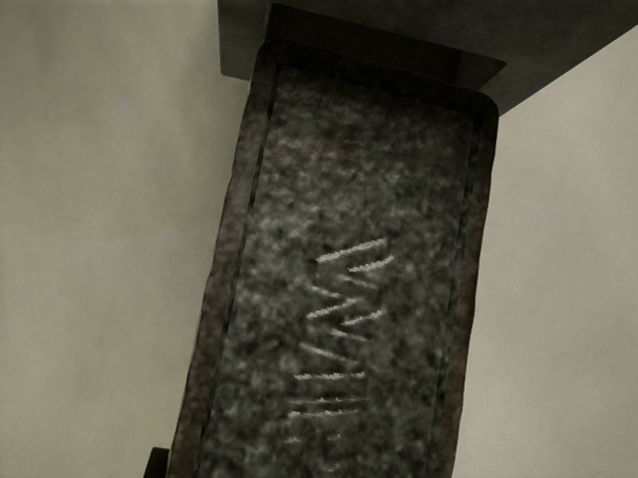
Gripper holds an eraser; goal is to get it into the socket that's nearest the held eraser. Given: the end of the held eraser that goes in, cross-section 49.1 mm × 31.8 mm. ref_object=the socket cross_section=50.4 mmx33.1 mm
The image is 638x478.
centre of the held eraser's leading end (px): (364, 93)
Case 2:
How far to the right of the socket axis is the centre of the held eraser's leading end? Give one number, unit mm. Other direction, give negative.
-0.5
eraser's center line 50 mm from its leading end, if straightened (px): (323, 324)
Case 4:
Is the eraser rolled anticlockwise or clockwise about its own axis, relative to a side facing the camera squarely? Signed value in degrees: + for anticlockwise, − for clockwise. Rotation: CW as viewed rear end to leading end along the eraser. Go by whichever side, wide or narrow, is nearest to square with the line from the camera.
-12
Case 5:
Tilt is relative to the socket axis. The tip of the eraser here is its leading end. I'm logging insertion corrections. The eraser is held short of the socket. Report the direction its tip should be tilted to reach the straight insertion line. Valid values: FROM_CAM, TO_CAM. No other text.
TO_CAM
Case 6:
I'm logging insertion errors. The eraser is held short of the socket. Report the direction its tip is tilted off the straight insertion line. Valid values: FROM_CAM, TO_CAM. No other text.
FROM_CAM
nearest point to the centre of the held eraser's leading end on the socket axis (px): (365, 102)
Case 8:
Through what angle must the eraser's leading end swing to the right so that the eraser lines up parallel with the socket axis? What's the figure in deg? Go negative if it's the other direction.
0
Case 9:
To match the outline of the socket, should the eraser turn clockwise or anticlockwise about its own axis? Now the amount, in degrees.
anticlockwise, 3°
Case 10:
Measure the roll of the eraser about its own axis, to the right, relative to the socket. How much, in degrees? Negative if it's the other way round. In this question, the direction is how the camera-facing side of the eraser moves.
3
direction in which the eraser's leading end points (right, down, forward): [0.17, -0.97, 0.17]
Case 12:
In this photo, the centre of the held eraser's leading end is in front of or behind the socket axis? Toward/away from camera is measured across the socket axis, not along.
in front
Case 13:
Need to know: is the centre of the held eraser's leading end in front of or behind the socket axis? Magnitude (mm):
in front, 5.0 mm
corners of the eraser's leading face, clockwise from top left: (269, 29), (497, 91), (433, 140), (253, 95)
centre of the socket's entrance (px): (372, 65)
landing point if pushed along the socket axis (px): (371, 55)
